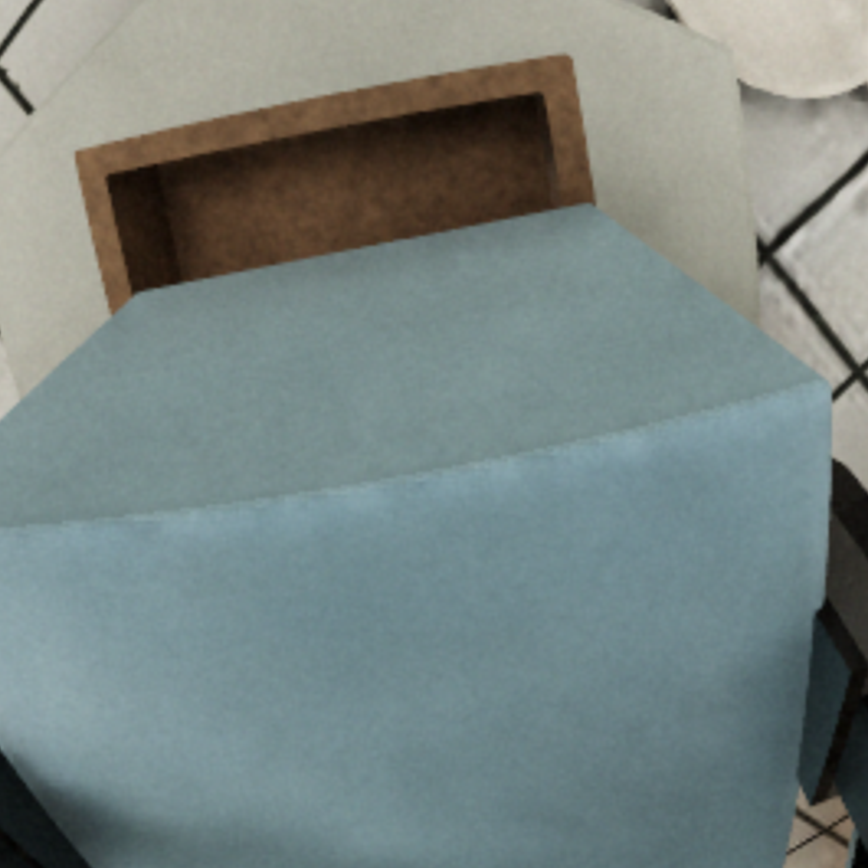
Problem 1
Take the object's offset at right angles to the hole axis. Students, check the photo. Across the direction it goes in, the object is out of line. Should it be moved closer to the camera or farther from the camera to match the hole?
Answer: Closer

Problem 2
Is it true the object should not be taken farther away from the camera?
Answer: Yes

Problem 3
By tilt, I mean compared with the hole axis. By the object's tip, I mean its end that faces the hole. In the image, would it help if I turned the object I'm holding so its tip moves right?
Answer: Yes

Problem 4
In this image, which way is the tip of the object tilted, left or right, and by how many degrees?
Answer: Left, 6 degrees

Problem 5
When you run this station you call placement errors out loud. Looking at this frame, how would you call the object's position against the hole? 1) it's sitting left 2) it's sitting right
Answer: 2

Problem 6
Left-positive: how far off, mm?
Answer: -13.1 mm

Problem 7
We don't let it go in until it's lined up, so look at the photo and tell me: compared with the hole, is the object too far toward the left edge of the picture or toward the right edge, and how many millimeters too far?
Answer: Toward the right edge, 13.1 mm
